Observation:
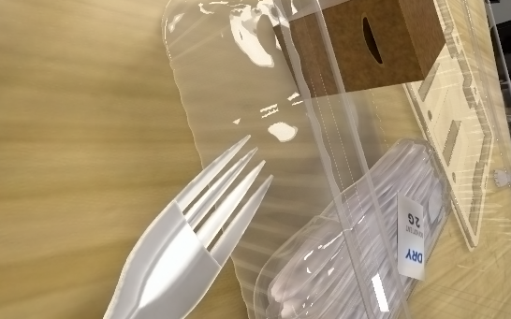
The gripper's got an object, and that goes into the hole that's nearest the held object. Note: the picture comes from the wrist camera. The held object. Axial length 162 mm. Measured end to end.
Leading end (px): (261, 154)
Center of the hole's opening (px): (370, 41)
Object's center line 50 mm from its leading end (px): (161, 278)
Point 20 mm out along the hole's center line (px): (357, 55)
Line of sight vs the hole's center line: 26.0°
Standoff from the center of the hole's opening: 112.6 mm
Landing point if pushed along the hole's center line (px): (371, 40)

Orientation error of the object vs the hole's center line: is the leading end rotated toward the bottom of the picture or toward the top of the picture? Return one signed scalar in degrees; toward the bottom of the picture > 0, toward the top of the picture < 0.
-6.3

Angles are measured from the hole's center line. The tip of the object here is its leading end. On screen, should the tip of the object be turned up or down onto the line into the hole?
down
